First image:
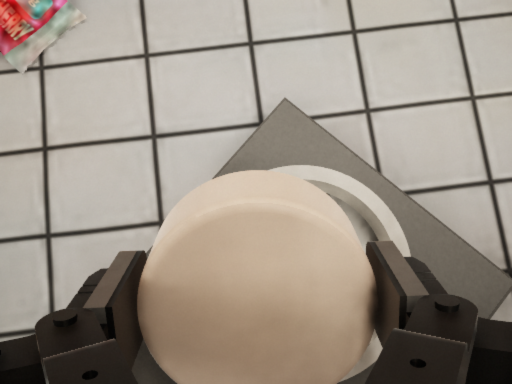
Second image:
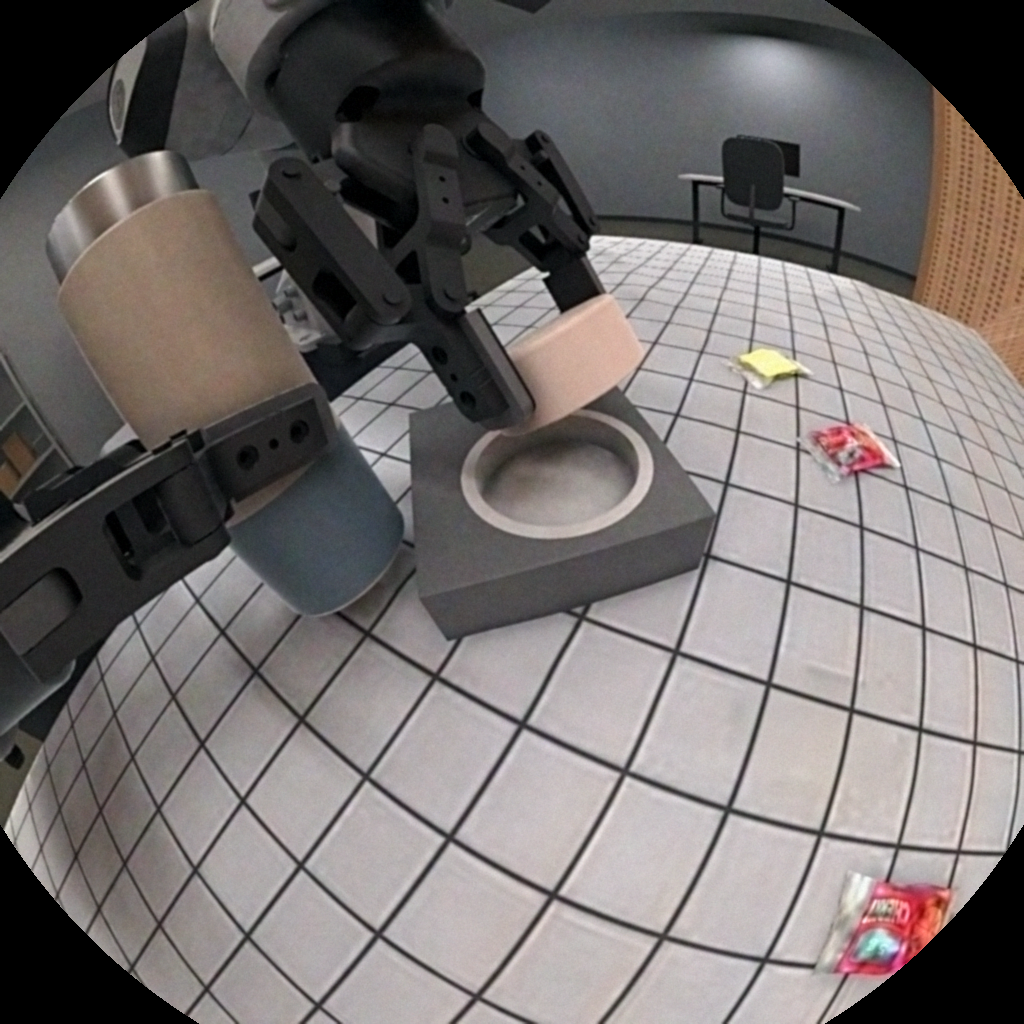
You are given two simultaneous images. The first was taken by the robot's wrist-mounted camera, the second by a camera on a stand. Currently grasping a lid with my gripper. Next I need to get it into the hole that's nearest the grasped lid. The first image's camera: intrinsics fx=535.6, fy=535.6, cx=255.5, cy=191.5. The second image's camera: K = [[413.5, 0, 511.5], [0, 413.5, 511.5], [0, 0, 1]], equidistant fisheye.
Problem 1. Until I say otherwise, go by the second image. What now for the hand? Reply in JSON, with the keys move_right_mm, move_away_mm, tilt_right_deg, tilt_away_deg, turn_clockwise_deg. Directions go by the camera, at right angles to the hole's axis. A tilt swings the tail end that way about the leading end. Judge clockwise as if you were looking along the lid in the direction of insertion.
{"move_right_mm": -8.8, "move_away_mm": -13.7, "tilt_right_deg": 25, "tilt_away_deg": -19, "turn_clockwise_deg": 0}
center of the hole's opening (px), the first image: (302, 271)
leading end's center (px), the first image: (256, 269)
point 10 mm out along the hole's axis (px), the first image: (305, 269)
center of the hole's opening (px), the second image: (555, 462)
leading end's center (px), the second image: (571, 389)
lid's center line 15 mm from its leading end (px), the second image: (551, 356)
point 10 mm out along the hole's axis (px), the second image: (553, 442)
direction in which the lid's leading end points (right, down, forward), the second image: [0.54, 0.76, 0.37]
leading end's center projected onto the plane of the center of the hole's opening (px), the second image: (575, 439)
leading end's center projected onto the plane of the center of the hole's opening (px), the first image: (256, 273)
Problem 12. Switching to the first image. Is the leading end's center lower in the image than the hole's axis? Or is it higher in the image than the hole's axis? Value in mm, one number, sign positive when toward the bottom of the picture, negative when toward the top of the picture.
1
